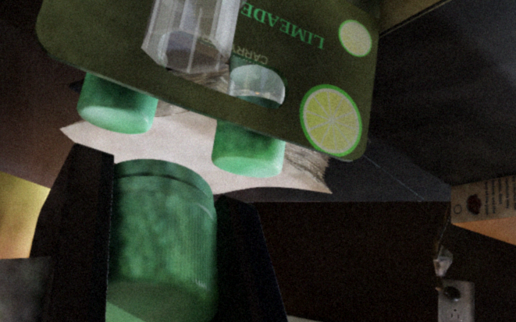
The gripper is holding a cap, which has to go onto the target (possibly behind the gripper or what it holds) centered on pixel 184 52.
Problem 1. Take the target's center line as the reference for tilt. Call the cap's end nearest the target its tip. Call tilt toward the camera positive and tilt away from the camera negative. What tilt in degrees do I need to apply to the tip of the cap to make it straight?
+24°
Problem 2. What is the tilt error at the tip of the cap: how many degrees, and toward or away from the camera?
24° away from the camera
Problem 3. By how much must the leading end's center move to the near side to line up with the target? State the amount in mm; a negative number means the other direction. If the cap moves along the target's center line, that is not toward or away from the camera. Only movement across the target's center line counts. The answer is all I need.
-2
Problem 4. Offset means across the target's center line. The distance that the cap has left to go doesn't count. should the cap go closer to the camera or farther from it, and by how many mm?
farther from the camera, 2 mm
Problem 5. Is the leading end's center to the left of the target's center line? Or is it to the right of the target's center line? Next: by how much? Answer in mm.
0 mm
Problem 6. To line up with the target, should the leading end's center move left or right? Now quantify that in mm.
0 mm
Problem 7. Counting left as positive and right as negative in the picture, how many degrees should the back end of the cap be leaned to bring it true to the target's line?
7°
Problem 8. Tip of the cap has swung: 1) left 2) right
1
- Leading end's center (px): (150, 198)
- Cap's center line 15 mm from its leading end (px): (145, 268)
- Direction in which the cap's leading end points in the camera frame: [0.05, -0.72, 0.70]
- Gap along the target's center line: 35 mm
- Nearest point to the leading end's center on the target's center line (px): (151, 200)
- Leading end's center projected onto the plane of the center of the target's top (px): (183, 47)
